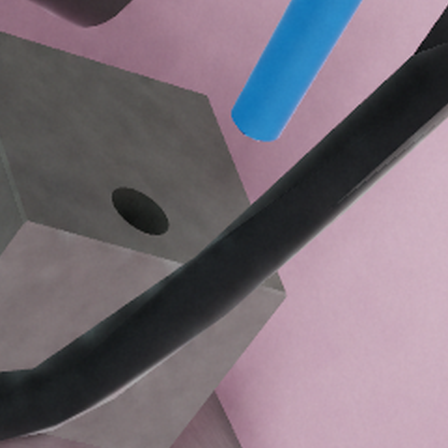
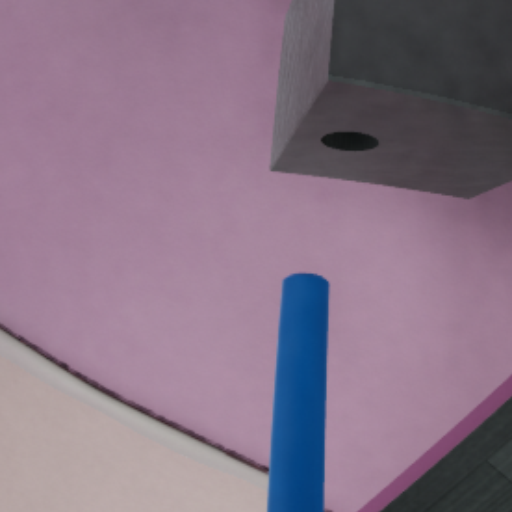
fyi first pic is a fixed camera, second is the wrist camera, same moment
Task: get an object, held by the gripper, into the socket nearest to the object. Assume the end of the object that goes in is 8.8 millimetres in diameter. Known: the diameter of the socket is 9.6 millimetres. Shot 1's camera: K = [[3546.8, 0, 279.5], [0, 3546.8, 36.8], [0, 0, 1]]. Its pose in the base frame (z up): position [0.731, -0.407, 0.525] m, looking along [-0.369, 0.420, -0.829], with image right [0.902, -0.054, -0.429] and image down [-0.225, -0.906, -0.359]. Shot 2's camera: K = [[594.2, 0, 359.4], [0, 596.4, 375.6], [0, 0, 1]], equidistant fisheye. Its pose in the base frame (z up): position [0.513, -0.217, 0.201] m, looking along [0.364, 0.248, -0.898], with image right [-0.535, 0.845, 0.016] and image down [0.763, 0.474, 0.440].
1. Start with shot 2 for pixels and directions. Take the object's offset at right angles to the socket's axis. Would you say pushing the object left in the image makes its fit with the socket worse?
Yes

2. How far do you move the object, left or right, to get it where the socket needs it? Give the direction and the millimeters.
6 mm right

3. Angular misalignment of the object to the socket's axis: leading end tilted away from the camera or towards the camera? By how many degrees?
Away, 8.8 degrees

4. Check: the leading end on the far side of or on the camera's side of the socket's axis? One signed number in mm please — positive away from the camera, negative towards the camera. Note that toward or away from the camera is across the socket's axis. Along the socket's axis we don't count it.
2

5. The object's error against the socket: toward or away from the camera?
Away
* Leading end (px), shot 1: [253, 126]
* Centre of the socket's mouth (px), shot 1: [140, 211]
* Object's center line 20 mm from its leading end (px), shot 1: [313, 22]
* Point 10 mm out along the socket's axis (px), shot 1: [176, 162]
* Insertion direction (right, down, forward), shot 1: [-0.53, 0.72, 0.44]
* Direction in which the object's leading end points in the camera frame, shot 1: [-0.42, 0.73, 0.54]
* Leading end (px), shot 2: [306, 277]
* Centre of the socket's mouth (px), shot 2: [350, 141]
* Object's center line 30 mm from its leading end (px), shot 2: [296, 463]
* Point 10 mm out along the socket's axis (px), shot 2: [346, 198]
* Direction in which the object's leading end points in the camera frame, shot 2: [0.04, -0.99, 0.10]
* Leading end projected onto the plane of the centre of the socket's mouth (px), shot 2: [315, 143]
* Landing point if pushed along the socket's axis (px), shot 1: [167, 240]

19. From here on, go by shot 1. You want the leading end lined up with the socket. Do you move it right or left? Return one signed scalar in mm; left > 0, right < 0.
6

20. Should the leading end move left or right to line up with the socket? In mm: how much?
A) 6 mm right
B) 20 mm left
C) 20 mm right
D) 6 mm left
D
